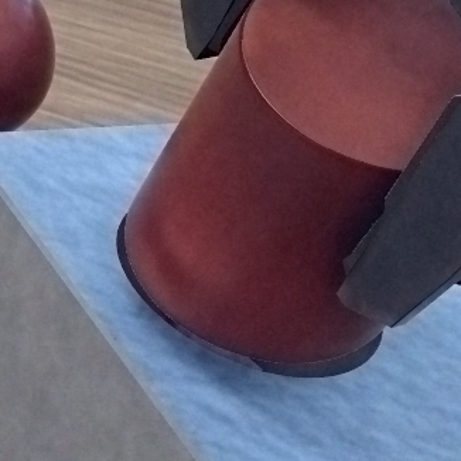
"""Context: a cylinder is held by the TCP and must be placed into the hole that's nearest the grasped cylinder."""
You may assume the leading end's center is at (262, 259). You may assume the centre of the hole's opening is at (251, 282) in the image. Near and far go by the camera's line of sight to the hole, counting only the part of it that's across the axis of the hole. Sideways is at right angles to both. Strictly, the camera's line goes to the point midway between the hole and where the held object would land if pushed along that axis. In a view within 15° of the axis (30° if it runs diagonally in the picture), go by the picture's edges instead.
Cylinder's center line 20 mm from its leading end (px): (320, 164)
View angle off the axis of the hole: 58°
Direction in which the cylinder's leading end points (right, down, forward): [-0.36, 0.63, 0.69]
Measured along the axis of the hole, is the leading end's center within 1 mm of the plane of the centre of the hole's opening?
No
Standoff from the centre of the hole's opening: 8.3 mm
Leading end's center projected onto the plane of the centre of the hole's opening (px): (234, 304)
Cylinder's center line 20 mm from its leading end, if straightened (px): (331, 150)
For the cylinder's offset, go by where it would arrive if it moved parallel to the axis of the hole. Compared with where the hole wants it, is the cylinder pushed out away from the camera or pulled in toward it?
Pulled in
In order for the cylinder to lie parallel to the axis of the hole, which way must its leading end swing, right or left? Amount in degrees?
1° left
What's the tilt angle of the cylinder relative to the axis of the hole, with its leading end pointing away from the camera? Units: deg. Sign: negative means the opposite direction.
+11
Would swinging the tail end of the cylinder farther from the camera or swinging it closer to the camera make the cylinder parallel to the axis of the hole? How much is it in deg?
11° farther
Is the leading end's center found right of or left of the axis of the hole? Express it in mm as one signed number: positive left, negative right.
+0.4
